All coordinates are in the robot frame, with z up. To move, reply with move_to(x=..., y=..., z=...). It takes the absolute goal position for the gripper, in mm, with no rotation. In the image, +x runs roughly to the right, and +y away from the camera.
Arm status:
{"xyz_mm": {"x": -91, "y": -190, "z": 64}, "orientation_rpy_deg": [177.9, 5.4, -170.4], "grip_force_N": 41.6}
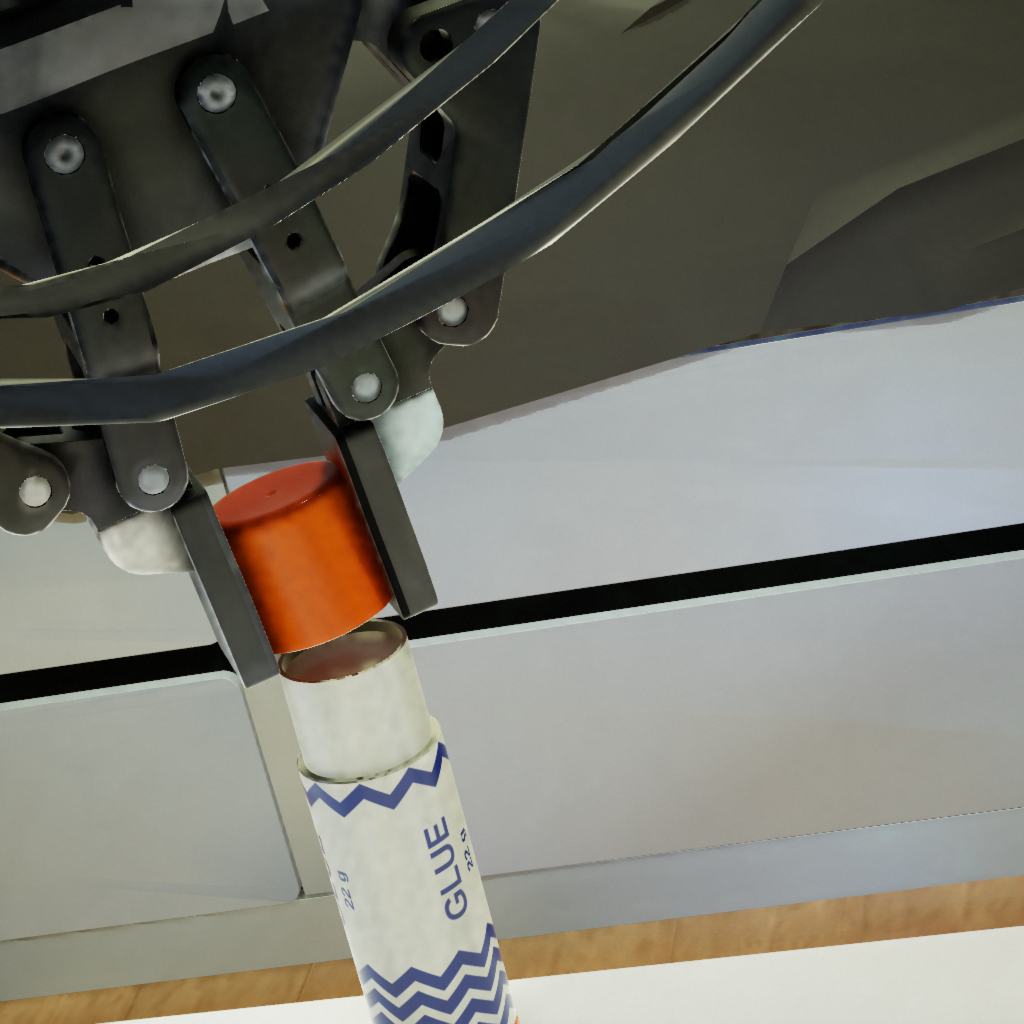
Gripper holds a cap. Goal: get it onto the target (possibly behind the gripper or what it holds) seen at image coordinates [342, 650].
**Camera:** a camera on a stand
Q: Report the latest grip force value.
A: 41.6 N
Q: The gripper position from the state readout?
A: {"x": -91, "y": -190, "z": 64}
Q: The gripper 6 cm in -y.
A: move_to(x=-91, y=-250, z=64)
